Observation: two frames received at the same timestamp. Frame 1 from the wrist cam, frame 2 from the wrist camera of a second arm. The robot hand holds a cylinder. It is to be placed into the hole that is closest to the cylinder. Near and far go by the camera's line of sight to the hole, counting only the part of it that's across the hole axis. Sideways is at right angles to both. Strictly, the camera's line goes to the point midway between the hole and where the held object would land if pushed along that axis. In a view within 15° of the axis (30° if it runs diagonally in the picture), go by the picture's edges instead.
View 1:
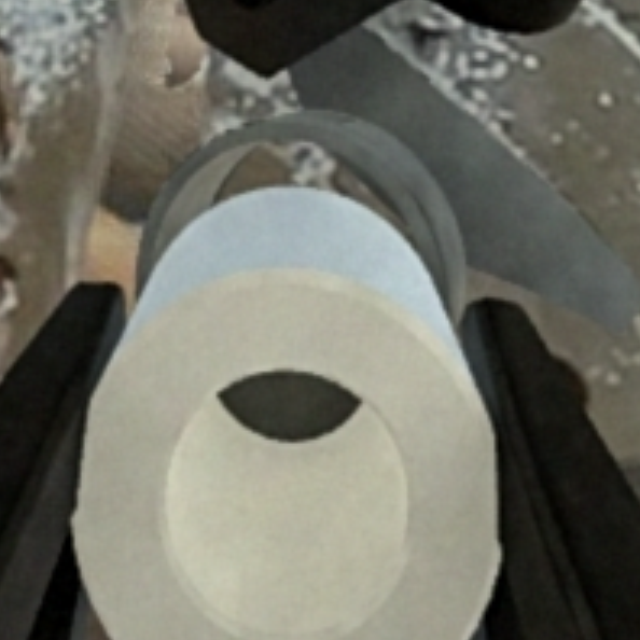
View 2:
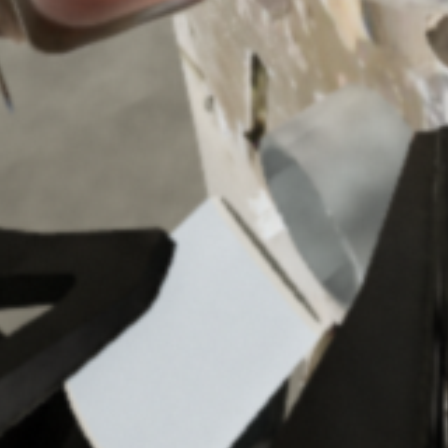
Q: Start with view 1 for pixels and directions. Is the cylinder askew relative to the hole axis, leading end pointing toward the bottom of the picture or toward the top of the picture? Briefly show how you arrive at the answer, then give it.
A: Leading end at [290, 344]
30 mm back along its center line: [286, 489]
If it were straight, that would be at [196, 447]
The difference has a component of 36.4 px toward the bottom of the picture
At about 13.84 px/mm, that's 36.4 / 13.84 = 2.6 mm
Its rear end leans asin(2.6 / 30) = 5° that way, so its leading end points toward the top of the picture
So: Up
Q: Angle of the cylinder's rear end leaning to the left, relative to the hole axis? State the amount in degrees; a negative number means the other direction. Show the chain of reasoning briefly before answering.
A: Leading end at [290, 344]
30 mm back along its center line: [286, 489]
If it were straight, that would be at [196, 447]
The difference has a component of 87.3 px to the right
At about 11.74 px/mm, that's 87.3 / 11.74 = 7.4 mm
Its rear end leans asin(7.4 / 30) = 14° that way, so its leading end points to the left
So: -14
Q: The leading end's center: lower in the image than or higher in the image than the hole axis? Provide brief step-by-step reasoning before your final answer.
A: Leading end at [290, 344], hole at [283, 290]
Gap along the axis ≈ 8.1 mm
Pushed straight in, it lands at [308, 325]
Its miss has a component of 33.0 px toward the bottom of the picture
Scale that way ≈ 9.05 px/mm
Offset = 33.0 / 9.05 = 3.6 mm
So: Lower
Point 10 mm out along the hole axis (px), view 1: [259, 311]
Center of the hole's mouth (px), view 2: [305, 222]
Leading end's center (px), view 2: [269, 257]
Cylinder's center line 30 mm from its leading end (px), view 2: [132, 403]
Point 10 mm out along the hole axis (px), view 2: [262, 256]
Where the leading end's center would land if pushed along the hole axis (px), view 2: [303, 230]
